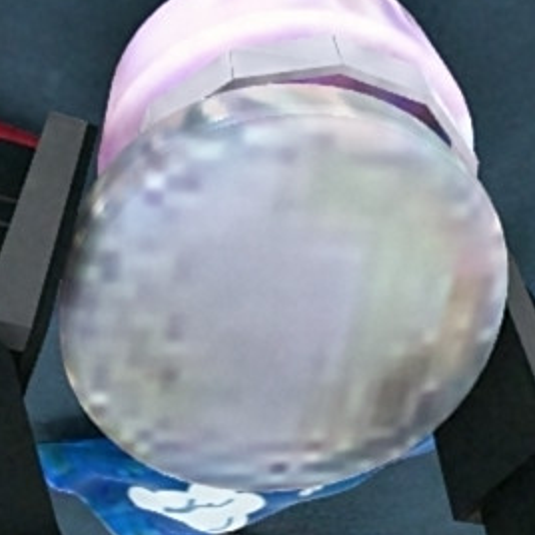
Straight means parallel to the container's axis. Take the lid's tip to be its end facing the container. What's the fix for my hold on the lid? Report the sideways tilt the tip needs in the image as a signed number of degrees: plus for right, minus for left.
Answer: 4°
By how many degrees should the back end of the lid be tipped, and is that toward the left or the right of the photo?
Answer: 4°, toward the left.
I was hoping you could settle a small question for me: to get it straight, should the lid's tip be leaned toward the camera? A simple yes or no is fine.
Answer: Yes
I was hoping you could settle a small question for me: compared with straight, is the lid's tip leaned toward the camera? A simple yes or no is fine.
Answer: No
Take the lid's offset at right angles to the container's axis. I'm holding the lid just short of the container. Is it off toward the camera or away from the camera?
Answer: It's off away from the camera.
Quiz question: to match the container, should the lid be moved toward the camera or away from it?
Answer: Toward it
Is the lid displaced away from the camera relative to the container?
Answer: Yes
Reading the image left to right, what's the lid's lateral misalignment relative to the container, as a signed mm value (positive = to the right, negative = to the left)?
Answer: -5 mm
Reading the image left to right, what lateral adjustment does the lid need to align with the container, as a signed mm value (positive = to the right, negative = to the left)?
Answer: +5 mm
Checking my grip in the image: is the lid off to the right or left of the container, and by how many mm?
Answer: Left, 5 mm
